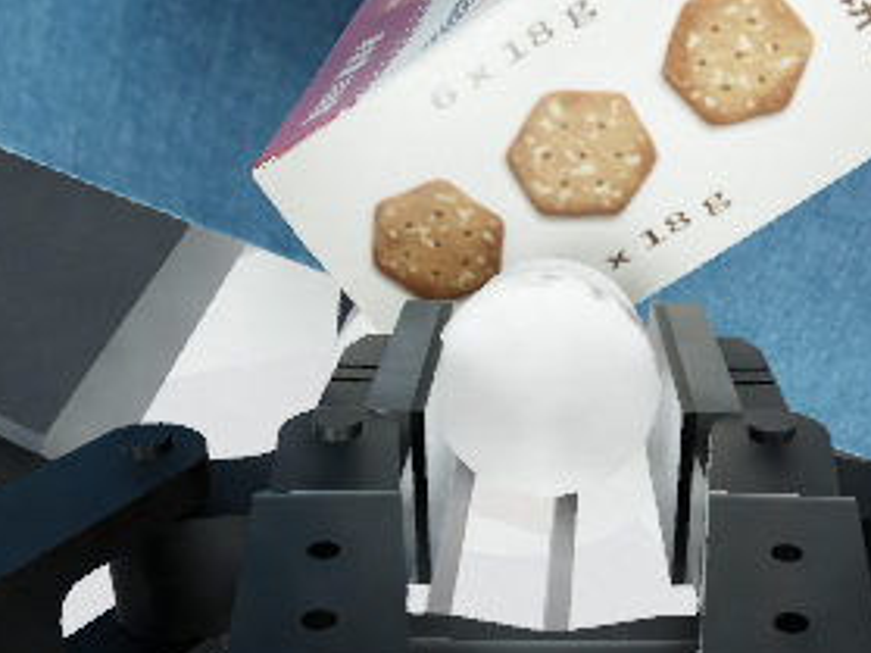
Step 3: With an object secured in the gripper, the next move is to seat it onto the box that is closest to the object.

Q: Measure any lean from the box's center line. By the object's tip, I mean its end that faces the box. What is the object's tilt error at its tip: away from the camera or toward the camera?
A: The tip is off by 19° away from the camera.
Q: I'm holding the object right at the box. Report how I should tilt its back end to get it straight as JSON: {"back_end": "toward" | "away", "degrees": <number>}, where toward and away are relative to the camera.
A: {"back_end": "away", "degrees": 19}
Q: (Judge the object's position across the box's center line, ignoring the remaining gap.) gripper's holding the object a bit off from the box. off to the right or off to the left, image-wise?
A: to the right
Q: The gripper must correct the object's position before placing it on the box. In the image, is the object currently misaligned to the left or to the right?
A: To the right
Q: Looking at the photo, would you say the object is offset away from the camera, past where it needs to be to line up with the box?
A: Yes
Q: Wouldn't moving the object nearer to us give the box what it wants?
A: Yes
